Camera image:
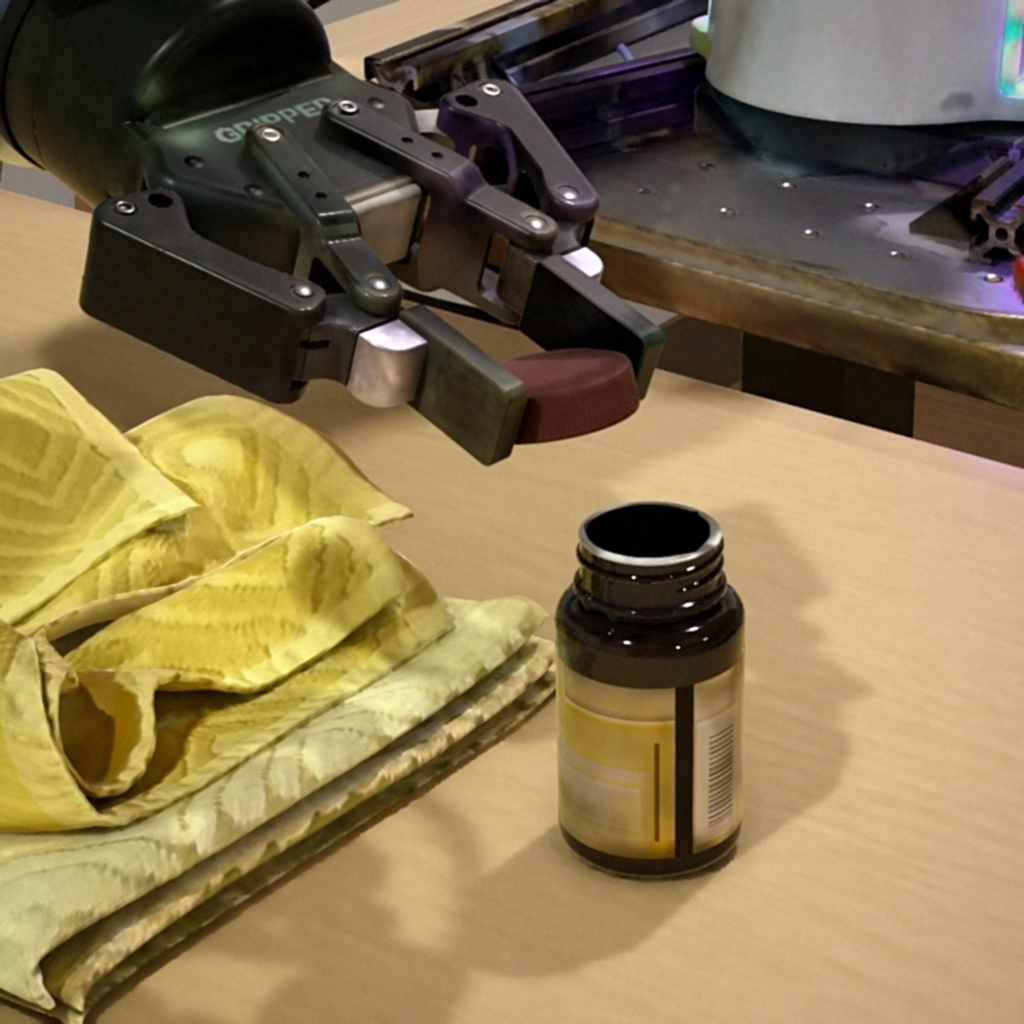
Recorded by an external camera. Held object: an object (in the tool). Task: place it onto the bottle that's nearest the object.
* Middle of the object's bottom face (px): [552, 416]
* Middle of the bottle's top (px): [649, 530]
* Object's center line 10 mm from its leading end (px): [545, 376]
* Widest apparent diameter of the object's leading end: 177 px
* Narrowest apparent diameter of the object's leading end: 49 px
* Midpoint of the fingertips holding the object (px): [584, 402]
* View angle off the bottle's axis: 64.2°
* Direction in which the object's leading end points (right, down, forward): [0.16, 0.94, 0.30]
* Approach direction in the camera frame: [0.02, 0.90, 0.43]
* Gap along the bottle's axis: 34.9 mm
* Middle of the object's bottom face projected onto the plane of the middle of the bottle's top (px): [554, 550]
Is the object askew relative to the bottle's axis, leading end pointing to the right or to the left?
Right
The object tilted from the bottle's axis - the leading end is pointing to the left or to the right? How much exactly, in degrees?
7.9° right
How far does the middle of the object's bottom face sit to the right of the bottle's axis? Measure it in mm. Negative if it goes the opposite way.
-23.0
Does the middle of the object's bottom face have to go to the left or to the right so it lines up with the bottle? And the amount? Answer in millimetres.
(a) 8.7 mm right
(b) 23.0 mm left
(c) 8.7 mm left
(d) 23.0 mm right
d
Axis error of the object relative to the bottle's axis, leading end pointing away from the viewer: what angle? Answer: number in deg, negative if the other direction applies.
-7.2
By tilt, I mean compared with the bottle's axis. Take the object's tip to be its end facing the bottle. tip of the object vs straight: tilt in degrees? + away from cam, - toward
-7.2°
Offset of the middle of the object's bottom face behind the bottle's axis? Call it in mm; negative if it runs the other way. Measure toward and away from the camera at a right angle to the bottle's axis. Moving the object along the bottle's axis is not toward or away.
-10.0
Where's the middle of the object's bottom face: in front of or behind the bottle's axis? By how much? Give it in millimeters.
10.0 mm in front
